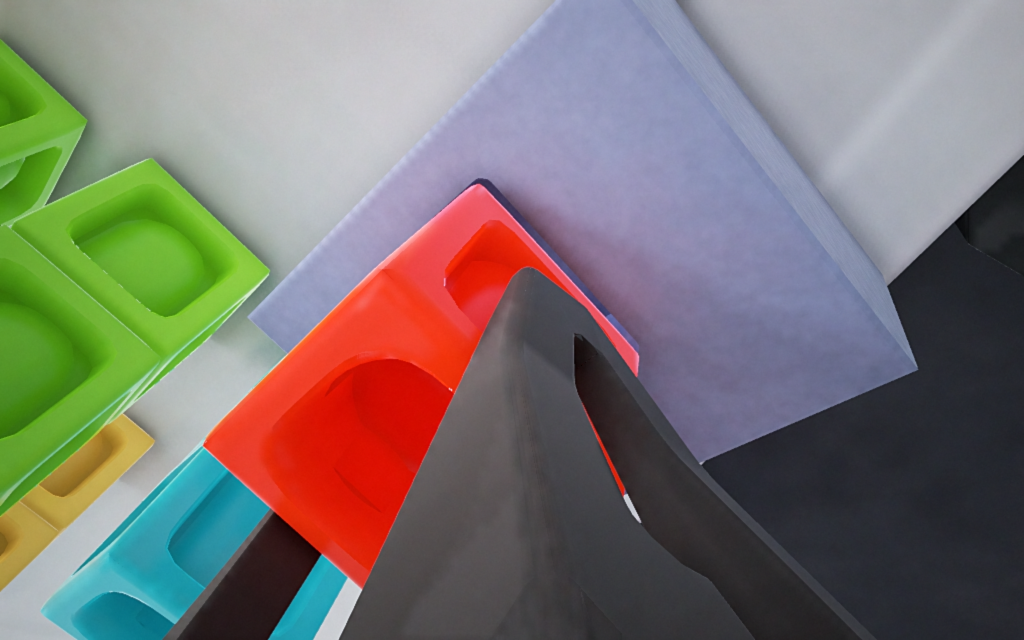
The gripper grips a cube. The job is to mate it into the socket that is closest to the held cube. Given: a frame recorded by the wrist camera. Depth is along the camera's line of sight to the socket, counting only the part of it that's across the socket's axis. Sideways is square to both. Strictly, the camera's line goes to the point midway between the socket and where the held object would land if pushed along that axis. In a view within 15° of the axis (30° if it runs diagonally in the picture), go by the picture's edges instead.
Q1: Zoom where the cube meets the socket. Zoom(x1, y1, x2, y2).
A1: zoom(190, 0, 810, 620)
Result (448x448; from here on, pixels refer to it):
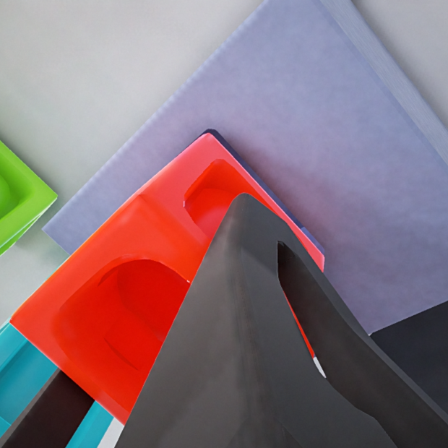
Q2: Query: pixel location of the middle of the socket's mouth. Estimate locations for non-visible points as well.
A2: (213,234)
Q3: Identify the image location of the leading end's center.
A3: (210,243)
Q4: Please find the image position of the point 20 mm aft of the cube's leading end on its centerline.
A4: (188,281)
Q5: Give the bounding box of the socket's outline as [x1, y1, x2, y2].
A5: [109, 124, 328, 318]
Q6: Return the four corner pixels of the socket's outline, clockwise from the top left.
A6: (109,216), (211,124), (328,253), (214,318)
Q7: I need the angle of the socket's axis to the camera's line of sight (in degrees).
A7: 38
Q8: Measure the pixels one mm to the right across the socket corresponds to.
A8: 3.5
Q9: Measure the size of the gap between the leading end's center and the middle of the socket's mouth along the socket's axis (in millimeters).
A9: 7.1
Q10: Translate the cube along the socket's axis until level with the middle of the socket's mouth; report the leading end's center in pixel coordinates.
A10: (218,229)
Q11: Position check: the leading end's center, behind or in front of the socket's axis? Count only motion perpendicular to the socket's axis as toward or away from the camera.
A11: in front
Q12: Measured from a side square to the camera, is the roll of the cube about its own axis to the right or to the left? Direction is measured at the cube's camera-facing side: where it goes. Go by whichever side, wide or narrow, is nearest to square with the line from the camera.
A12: right
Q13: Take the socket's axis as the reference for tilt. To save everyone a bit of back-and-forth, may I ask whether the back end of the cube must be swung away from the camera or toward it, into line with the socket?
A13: Away
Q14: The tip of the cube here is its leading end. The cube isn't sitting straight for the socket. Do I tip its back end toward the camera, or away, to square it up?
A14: Away
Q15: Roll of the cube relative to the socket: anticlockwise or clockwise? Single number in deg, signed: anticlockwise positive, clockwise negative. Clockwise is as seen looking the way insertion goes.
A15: +2
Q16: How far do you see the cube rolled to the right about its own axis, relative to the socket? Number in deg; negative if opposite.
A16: -2
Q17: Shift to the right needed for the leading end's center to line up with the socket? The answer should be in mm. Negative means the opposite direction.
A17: -0.7
